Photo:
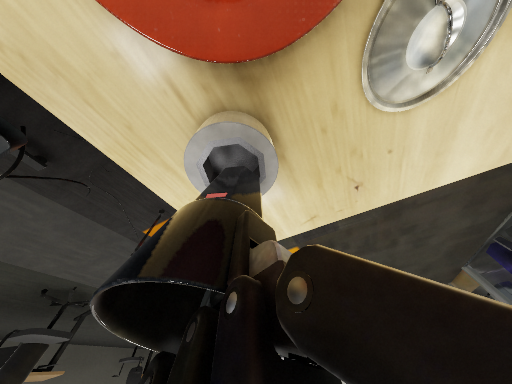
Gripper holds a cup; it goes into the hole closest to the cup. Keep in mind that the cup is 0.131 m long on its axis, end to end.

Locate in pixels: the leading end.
(239, 186)

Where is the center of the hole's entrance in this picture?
(232, 171)

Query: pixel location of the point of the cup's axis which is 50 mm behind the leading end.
(230, 213)

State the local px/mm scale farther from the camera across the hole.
0.8

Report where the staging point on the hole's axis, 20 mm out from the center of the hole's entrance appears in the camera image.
(231, 181)

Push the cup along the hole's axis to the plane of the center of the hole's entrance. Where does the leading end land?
(239, 184)

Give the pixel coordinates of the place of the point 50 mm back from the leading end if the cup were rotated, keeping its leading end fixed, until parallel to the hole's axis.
(237, 219)

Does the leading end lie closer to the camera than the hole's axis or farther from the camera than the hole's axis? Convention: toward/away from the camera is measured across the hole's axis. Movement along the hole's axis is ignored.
Farther

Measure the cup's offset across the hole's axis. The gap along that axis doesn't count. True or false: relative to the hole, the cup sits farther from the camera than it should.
True

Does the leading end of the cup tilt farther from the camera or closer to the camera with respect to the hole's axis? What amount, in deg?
Farther, 8.5°

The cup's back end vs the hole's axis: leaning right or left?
Left

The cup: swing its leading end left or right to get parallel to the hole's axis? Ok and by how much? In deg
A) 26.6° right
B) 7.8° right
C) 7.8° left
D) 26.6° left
C
